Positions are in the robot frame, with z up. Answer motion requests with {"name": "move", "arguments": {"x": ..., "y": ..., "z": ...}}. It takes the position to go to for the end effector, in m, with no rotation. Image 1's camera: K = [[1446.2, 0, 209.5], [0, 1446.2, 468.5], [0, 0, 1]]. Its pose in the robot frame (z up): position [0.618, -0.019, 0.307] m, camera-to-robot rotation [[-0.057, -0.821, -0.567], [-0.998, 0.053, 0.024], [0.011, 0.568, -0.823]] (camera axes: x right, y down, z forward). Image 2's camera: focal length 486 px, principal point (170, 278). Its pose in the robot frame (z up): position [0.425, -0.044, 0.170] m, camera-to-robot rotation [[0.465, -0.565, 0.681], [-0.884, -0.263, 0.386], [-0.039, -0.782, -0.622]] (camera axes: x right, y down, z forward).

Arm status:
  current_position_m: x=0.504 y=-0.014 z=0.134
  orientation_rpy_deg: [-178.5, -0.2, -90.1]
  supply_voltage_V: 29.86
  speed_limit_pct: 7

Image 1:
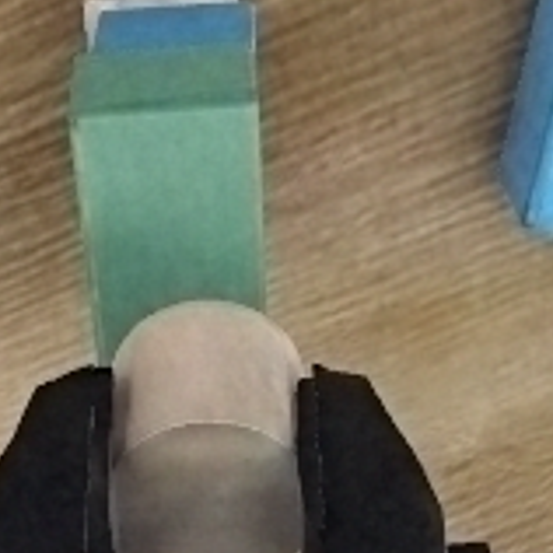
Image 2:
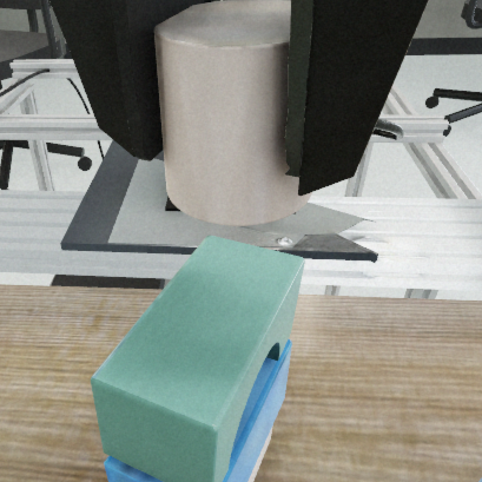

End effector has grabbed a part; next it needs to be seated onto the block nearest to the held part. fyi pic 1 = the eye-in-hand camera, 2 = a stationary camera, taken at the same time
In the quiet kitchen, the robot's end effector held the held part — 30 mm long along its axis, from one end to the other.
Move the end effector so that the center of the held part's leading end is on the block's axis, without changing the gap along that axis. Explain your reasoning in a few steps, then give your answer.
Now at x=0.504 y=-0.014 z=0.134
Move by x=-0.001 y=0.005 z=0.000
x: 0.504 - 0.001 = 0.503
y: -0.014 + 0.005 = -0.009
z: 0.134 + 0.000 = 0.134
Answer: {"name": "move", "arguments": {"x": 0.503, "y": -0.009, "z": 0.134}}
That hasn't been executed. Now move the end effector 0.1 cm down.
{"name": "move", "arguments": {"x": 0.504, "y": -0.014, "z": 0.133}}
